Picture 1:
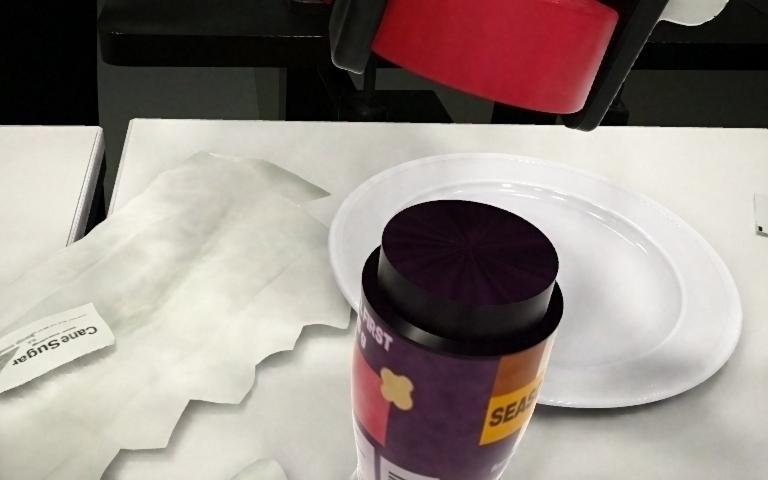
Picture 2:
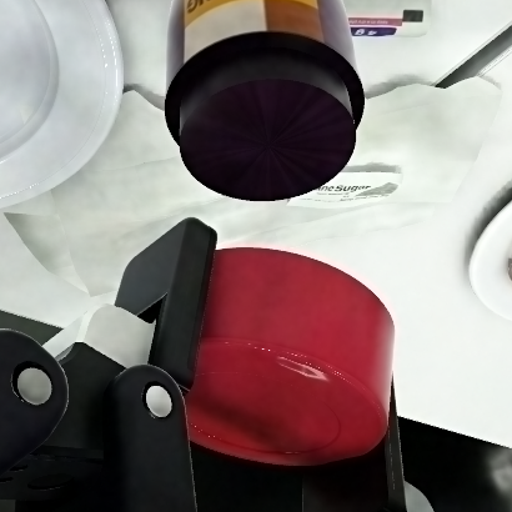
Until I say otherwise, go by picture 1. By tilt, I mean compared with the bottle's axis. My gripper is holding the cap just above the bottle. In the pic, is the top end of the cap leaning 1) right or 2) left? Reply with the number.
1

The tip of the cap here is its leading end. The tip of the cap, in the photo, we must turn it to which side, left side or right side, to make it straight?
right

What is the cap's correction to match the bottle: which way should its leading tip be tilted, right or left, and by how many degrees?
Right, 9 degrees

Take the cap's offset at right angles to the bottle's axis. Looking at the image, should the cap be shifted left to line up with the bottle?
No

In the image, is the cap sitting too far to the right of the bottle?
No

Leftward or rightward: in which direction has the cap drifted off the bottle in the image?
Leftward

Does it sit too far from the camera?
Yes.

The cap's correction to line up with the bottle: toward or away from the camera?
Toward

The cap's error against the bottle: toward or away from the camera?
Away

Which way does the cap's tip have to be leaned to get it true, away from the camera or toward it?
Away

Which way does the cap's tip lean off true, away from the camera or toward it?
Toward
